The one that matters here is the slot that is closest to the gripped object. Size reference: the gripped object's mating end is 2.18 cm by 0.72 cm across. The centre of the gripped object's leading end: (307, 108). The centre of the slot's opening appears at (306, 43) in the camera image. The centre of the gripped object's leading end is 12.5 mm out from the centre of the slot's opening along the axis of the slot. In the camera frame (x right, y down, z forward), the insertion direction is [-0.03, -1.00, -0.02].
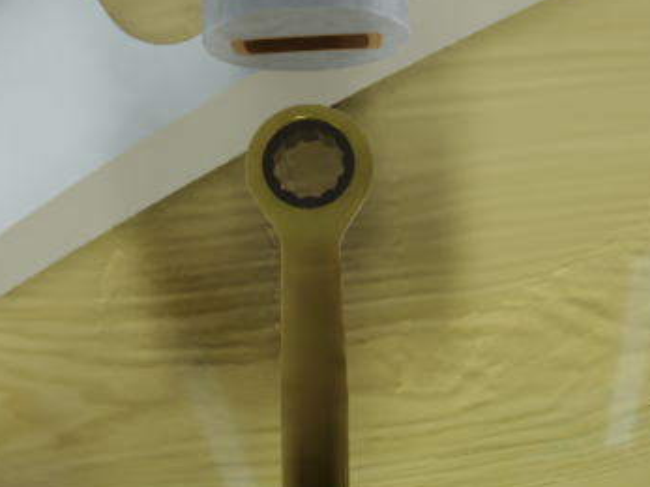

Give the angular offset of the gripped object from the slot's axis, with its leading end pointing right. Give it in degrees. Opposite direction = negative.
+0.5
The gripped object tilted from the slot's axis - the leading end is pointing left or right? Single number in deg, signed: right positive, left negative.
+0.5
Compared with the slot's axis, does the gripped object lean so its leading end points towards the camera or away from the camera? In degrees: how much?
7.8° away
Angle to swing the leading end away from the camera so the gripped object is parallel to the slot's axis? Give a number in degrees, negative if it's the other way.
-7.8
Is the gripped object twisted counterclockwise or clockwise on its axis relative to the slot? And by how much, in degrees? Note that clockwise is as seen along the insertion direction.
0.9° clockwise
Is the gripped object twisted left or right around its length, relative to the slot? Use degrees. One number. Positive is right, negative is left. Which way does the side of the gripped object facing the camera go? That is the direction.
+0.9
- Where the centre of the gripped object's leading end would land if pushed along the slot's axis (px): (305, 41)
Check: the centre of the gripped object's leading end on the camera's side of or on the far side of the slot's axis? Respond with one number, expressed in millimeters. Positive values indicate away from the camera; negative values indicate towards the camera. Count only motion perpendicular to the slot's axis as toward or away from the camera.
-2
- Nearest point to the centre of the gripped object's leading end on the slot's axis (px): (309, 110)
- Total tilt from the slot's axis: 7.9°
